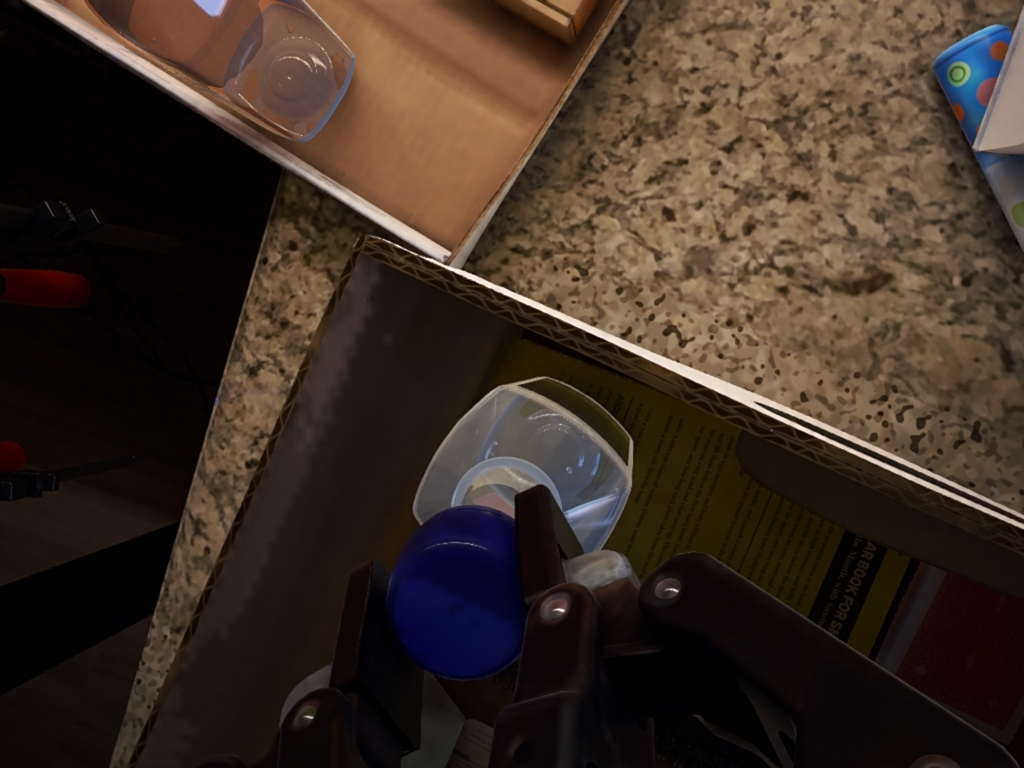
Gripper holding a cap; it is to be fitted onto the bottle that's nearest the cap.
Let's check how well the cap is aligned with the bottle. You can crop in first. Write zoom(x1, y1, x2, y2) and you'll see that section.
zoom(320, 440, 590, 710)
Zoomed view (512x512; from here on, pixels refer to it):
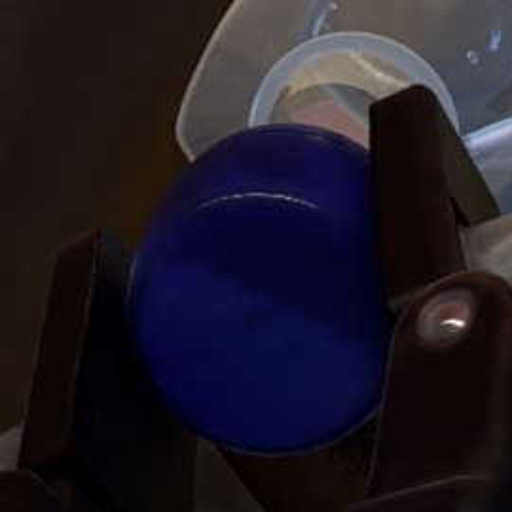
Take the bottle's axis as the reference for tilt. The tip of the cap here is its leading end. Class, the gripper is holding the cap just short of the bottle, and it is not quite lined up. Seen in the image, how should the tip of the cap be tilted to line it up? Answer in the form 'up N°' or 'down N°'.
down 7°
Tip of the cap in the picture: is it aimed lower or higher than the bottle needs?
higher
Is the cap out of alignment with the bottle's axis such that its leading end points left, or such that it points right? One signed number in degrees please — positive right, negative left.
-4
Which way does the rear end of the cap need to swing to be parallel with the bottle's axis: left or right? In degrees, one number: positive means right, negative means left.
-4
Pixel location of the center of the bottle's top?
[332, 162]
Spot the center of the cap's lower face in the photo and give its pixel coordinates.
[292, 246]
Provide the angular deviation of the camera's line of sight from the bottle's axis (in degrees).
15
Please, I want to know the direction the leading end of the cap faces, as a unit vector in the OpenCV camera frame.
[0.08, -0.16, 0.98]
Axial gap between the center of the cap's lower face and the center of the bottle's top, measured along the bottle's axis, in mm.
46.6 mm
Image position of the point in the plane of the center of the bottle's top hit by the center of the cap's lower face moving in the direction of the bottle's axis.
[354, 164]
